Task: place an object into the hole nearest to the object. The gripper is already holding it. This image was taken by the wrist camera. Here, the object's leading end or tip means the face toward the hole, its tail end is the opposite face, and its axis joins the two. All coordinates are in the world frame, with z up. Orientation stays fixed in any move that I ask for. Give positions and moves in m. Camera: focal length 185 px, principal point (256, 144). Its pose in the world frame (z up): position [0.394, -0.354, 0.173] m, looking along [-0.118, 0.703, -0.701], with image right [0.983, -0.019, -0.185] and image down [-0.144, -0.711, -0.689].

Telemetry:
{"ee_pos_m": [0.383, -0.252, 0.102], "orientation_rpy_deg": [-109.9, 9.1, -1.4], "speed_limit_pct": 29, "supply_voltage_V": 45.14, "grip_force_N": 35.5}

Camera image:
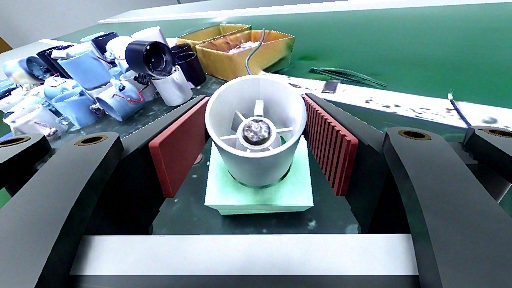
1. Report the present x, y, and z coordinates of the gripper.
[0.383, -0.252, 0.102]
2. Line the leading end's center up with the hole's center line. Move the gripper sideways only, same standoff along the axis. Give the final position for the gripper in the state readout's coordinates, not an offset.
[0.384, -0.252, 0.102]
